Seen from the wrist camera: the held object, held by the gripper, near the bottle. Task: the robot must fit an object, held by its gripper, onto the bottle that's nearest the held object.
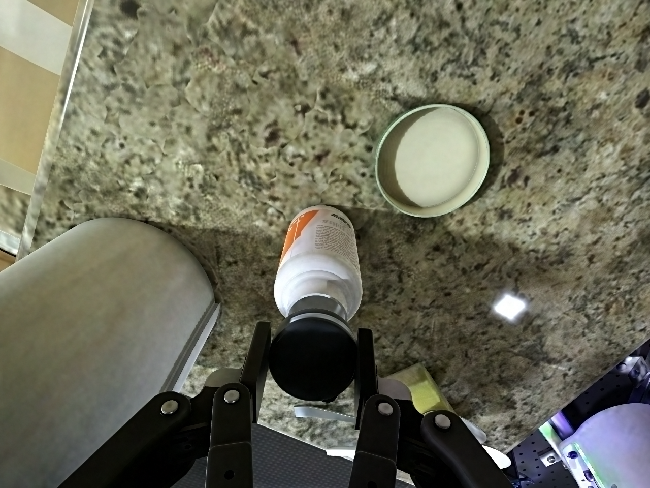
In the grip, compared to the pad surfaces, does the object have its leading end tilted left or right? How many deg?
0 degrees
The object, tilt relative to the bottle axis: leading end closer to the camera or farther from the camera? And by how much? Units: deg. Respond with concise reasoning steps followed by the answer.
Leading end at (314, 347)
10 mm back along its center line: (313, 358)
If it were straight, that would be at (313, 362)
The difference has a component of 3.5 px closer to the camera
At about 1.7 px/mm, that's 3.5 / 1.7 = 2.1 mm
Its rear end leans asin(2.1 / 10) = 12° that way, so its leading end points farther from the camera
So: Farther, 12 degrees
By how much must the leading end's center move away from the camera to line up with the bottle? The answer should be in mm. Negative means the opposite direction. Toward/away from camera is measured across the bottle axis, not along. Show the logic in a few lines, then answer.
Leading end at (314, 347), bottle at (316, 319)
Gap along the axis ≈ 16.4 mm
Pushed straight on, it lands at (315, 325)
Its miss has a component of 5.7 px farther from the camera
Scale that way ≈ 1.58 px/mm
Offset = 5.7 / 1.58 = 3.6 mm
So: -3.6
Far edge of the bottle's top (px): (315, 343)
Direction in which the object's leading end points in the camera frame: [0.01, -0.24, 0.97]
